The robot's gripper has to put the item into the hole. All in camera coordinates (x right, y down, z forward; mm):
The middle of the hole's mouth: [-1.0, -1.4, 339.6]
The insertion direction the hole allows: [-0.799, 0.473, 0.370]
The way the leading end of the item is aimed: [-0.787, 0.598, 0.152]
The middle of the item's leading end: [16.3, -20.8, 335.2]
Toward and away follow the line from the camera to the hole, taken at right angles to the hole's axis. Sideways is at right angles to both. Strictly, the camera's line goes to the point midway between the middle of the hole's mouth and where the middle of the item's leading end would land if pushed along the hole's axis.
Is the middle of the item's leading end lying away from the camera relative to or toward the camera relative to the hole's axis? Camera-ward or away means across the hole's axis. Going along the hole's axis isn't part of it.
Away
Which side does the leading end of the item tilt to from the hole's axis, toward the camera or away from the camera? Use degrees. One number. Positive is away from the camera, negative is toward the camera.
-13
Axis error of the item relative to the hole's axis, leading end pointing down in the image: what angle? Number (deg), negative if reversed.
6
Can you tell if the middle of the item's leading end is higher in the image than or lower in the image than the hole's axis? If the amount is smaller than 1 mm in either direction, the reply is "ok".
Higher
